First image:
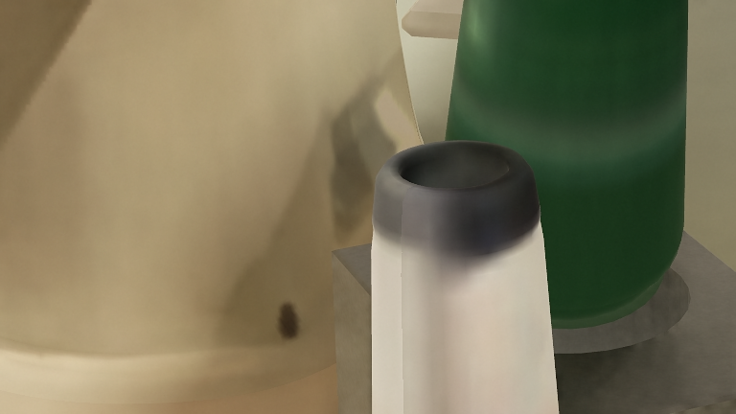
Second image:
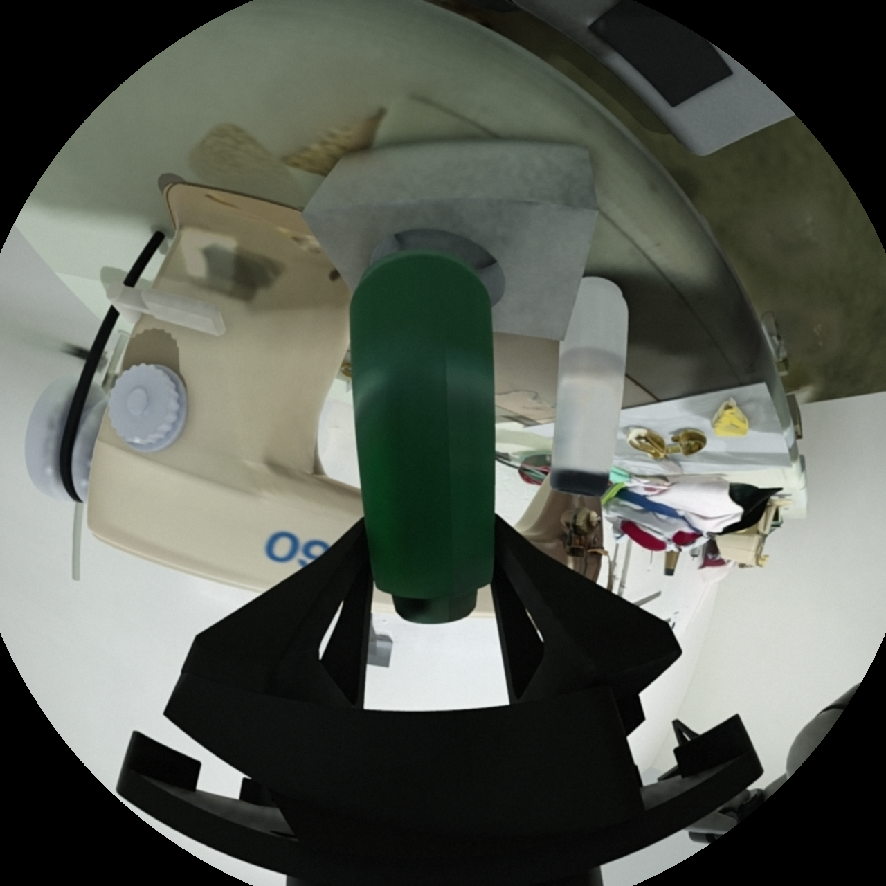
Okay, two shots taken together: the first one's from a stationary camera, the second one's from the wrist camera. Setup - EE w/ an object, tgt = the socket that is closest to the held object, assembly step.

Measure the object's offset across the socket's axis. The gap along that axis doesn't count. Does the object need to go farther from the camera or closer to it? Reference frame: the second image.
Closer to the camera, by 1.2 mm.
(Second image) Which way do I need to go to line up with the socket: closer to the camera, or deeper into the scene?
Closer to the camera.
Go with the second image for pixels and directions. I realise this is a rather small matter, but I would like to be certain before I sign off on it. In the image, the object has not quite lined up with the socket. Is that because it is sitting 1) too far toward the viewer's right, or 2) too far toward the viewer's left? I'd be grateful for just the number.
2
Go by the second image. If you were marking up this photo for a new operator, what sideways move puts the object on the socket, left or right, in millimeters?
Right, 5.3 mm
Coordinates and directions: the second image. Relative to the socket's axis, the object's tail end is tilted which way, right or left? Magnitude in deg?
Right, 15 degrees
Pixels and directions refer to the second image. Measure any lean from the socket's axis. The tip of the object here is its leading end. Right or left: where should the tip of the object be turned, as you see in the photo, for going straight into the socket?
right
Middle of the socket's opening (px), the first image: (562, 294)
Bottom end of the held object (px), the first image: (556, 256)
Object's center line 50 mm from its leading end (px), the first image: (570, 74)
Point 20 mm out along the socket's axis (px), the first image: (562, 212)
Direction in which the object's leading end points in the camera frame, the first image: [-0.01, 0.78, 0.62]
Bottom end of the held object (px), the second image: (419, 289)
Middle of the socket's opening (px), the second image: (436, 278)
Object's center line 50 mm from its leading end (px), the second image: (424, 407)
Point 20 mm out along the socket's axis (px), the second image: (425, 317)
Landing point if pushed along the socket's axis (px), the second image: (423, 276)
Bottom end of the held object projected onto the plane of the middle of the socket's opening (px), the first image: (556, 284)
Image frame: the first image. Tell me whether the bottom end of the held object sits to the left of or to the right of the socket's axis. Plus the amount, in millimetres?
Left, 1.5 mm
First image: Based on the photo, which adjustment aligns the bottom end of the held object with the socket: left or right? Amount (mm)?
Right, 1.5 mm
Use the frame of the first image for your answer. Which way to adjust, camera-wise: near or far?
Near.
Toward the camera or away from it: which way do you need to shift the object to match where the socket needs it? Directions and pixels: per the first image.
Toward
